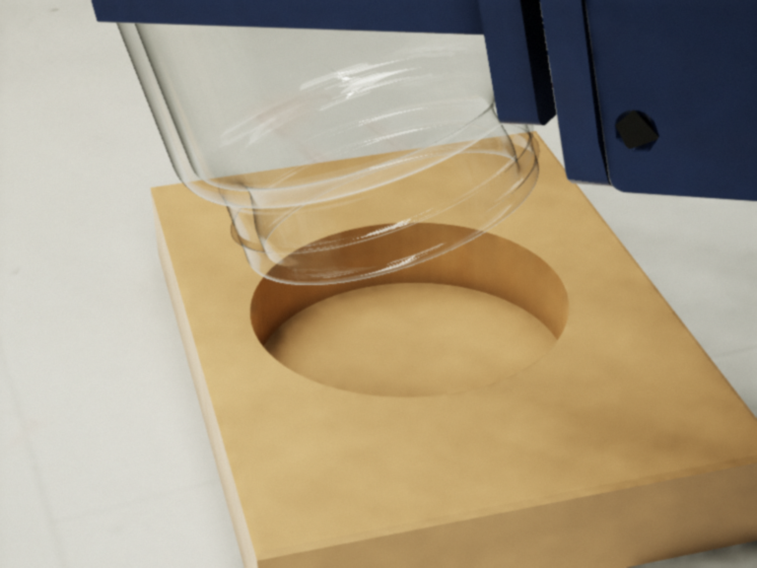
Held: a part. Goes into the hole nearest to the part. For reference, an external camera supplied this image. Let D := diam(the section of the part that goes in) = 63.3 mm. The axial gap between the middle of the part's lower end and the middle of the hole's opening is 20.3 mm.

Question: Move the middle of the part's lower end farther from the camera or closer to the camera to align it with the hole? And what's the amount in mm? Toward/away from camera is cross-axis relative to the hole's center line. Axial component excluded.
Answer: 1.2 mm closer
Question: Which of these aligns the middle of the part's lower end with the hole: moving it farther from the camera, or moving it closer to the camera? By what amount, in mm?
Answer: 1.2 mm closer
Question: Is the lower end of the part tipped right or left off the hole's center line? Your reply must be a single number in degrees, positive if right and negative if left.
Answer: 16
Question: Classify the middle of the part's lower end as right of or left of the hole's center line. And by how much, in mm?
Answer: 2.7 mm left
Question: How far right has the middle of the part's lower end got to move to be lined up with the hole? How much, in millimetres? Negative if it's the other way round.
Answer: 2.7
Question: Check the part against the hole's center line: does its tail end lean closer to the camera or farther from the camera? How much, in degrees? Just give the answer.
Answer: 9 degrees farther
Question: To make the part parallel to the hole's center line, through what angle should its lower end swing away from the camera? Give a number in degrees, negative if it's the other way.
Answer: 9
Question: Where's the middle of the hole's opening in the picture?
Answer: [409, 302]
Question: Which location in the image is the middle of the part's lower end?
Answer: [393, 214]
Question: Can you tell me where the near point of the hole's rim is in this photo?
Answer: [412, 397]
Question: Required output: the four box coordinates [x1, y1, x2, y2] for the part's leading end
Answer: [249, 149, 540, 288]
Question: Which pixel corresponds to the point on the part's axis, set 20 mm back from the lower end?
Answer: [362, 123]
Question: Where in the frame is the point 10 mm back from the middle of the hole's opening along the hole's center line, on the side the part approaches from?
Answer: [408, 261]
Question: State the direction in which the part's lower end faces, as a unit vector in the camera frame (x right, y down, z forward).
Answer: [0.30, 0.88, 0.38]
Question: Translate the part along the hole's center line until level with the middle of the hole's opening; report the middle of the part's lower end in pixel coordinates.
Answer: [395, 299]
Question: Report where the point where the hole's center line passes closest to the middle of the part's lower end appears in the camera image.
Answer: [407, 217]
